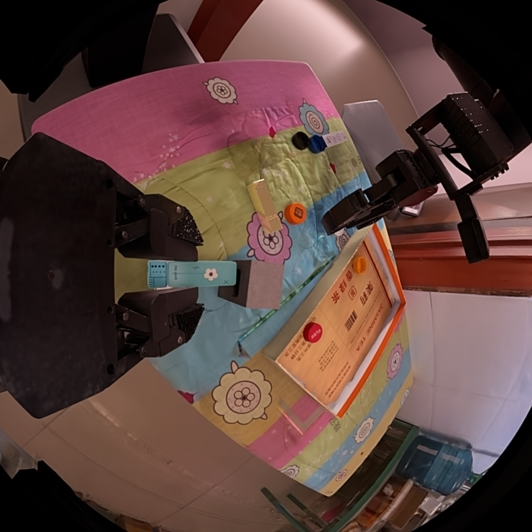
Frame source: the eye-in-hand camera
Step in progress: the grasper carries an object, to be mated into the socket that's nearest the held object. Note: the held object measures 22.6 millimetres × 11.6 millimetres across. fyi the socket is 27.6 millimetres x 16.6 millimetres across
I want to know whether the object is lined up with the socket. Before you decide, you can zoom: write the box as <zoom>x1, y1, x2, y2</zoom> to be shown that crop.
<zoom>150, 190, 280, 320</zoom>
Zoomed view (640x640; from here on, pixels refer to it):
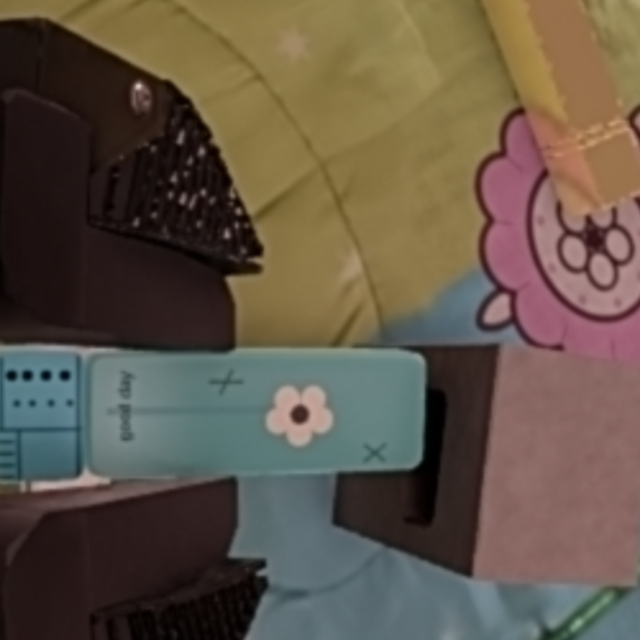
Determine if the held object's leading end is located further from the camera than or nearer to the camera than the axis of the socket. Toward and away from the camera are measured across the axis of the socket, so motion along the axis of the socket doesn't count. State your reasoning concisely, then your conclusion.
Leading end at (417, 408), socket at (422, 457)
Gap along the axis ≈ 3.5 mm
Pushed straight in, it lands at (433, 410)
Its miss has a component of 5.5 px nearer to the camera
Scale that way ≈ 2.14 px/mm
Offset = 5.5 / 2.14 = 2.6 mm
Final answer: Nearer
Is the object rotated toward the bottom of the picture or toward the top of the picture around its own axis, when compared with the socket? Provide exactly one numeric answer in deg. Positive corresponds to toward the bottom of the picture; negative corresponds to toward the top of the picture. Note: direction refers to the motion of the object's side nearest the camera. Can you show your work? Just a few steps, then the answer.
Across its leading end, its midline runs from (415, 463) to (419, 353)
Matched to the socket, that would run from (417, 463) to (417, 353)
So it's rolled about 5° toward the bottom of the picture
Final answer: 5
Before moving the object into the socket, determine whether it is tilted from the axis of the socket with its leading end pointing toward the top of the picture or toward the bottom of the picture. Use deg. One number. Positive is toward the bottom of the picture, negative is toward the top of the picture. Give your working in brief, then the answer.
Leading end at (417, 408)
50 mm back along its center line: (164, 412)
If it were straight, that would be at (166, 376)
The difference has a component of 35.7 px toward the bottom of the picture
At about 5.6 px/mm, that's 35.7 / 5.6 = 6.4 mm
Its back end leans asin(6.4 / 50) = 7° that way, so its leading end points toward the top of the picture
Final answer: -7
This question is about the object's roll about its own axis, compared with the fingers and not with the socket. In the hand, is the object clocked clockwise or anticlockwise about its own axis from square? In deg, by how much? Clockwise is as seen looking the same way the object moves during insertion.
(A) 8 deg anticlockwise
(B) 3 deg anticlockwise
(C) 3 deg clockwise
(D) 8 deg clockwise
D
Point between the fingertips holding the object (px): (216, 414)
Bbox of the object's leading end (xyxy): [404, 350, 430, 468]
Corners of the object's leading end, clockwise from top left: (408, 350), (430, 355), (426, 468), (404, 458)
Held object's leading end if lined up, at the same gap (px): (406, 455)
